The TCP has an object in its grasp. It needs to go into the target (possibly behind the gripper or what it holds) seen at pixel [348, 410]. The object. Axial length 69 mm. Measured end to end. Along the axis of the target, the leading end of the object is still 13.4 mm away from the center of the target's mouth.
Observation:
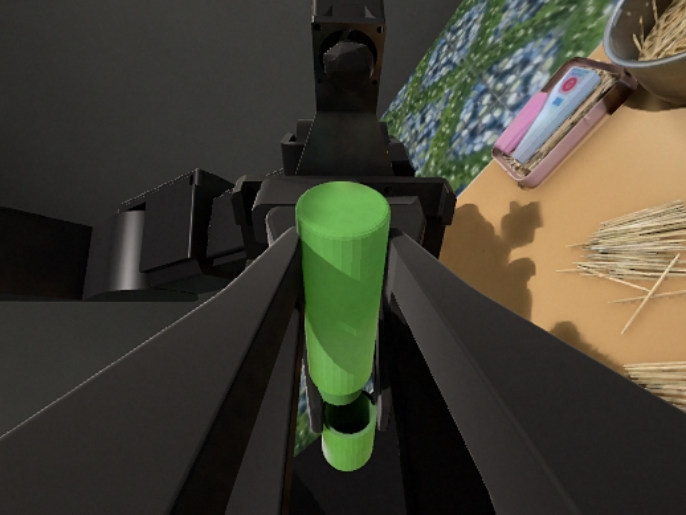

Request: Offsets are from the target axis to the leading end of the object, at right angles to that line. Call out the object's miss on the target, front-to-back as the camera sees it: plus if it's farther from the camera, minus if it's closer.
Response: +1.5 mm
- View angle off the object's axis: 29°
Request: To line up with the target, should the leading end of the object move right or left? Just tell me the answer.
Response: Right
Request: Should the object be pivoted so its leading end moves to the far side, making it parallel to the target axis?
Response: No
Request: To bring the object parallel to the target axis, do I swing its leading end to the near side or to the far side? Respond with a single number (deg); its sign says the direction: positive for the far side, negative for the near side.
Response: -4
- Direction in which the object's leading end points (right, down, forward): [-0.04, 0.75, 0.66]
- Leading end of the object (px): (340, 383)
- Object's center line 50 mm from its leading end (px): (342, 270)
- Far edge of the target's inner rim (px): (349, 388)
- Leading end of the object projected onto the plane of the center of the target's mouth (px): (339, 405)
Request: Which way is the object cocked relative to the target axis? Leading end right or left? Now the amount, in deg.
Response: 0°
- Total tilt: 4°
